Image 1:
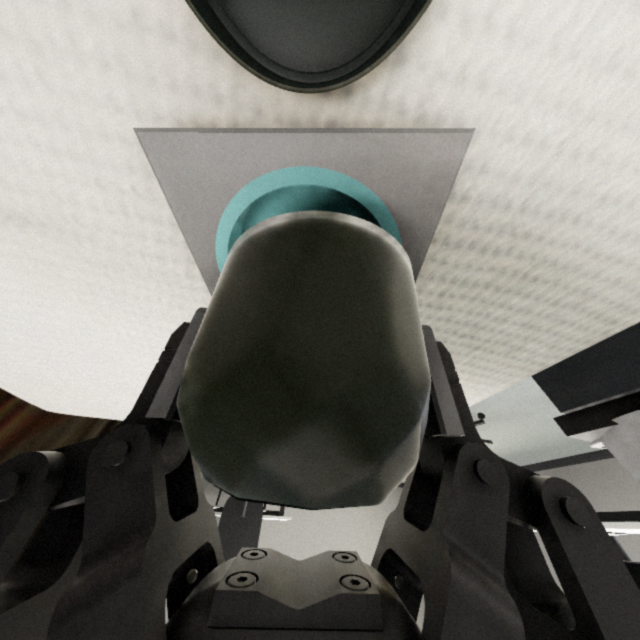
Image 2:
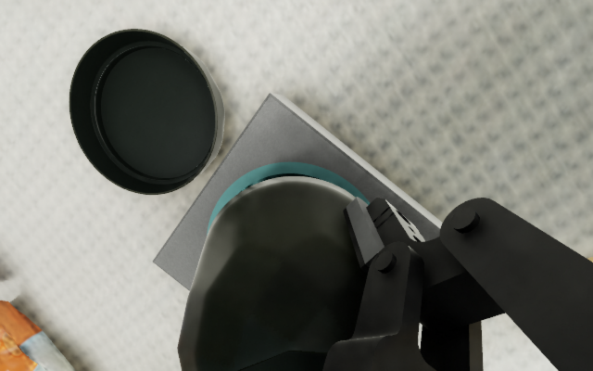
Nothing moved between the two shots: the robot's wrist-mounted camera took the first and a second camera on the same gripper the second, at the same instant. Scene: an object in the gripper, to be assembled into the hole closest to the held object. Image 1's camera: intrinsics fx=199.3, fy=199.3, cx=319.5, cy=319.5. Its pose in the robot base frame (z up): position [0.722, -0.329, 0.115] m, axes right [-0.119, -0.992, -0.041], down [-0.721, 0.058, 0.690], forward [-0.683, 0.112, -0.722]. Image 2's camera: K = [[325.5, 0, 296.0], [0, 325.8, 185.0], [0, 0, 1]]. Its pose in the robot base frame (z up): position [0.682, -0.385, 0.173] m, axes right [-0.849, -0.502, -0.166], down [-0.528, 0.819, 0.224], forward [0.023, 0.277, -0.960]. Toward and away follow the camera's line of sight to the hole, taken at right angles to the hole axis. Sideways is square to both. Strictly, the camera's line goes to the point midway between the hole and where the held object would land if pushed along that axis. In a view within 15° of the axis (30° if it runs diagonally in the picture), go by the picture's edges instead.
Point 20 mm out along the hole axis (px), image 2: (284, 273)
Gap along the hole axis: 13.9 mm
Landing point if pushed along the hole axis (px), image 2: (299, 244)
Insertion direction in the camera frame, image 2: [0.17, -0.22, 0.96]
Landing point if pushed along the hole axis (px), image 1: (319, 277)
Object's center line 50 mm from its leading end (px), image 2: (299, 360)
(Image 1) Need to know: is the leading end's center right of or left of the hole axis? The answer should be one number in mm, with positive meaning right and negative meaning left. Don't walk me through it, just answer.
5.3
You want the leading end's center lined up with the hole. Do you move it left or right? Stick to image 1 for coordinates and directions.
Left
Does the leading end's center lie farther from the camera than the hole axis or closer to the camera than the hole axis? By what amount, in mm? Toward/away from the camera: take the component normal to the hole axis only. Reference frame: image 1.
Closer, 1.2 mm
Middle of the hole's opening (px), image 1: (309, 277)
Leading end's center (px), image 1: (318, 293)
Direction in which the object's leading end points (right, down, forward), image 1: [0.07, -0.86, 0.50]
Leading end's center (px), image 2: (293, 257)
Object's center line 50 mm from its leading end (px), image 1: (307, 419)
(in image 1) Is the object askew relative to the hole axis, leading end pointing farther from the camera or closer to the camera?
Closer
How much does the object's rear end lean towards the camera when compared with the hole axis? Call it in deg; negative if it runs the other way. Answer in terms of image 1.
-16
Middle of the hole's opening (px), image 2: (293, 253)
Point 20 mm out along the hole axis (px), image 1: (305, 303)
